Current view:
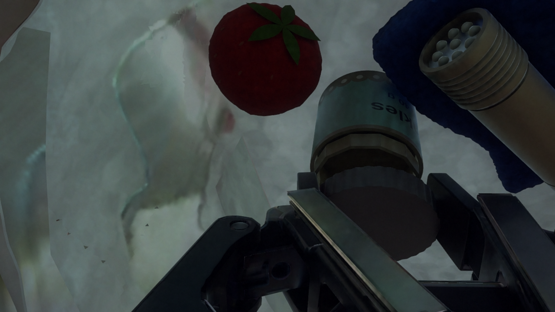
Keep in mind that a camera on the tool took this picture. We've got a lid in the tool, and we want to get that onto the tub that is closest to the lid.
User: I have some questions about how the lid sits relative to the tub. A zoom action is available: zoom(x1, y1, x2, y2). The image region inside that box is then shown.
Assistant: zoom(280, 80, 470, 270)
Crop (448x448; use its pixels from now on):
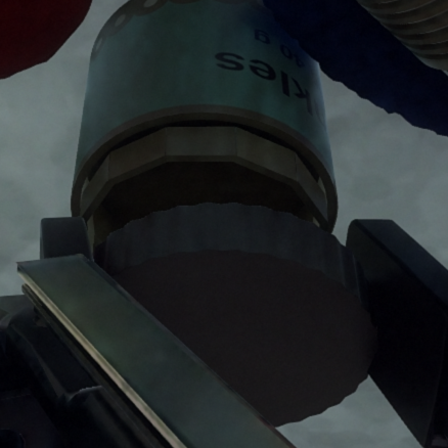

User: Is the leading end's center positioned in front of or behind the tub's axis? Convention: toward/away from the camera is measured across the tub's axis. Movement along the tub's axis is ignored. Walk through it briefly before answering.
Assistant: Leading end at (218, 302), tub at (200, 245)
Gap along the axis ≈ 8.4 mm
Pushed straight on, it lands at (218, 265)
Its miss has a component of 20.3 px away from the viewer
Scale that way ≈ 3.84 px/mm
Offset = 20.3 / 3.84 = 5.3 mm
Final answer: behind

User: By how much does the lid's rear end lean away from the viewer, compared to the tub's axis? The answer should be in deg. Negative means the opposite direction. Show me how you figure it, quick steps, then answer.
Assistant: Leading end at (218, 302)
10 mm back along its center line: (219, 350)
If it were straight, that would be at (219, 350)
The difference has a component of 0.0 px away from the viewer
At about 3.72 px/mm, that's 0.0 / 3.72 = 0.0 mm
Its rear end leans asin(0.0 / 10) = 0° that way
Final answer: 0

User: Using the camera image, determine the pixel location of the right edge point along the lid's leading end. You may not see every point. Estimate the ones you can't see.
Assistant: (370, 305)

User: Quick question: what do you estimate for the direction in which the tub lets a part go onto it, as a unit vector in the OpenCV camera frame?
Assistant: [0.16, -0.69, 0.71]

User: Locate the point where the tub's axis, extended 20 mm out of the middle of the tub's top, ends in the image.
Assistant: (200, 337)

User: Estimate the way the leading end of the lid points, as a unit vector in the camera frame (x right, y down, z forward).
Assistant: [0.15, -0.69, 0.71]

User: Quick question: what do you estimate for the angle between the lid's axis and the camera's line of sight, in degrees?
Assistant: 51
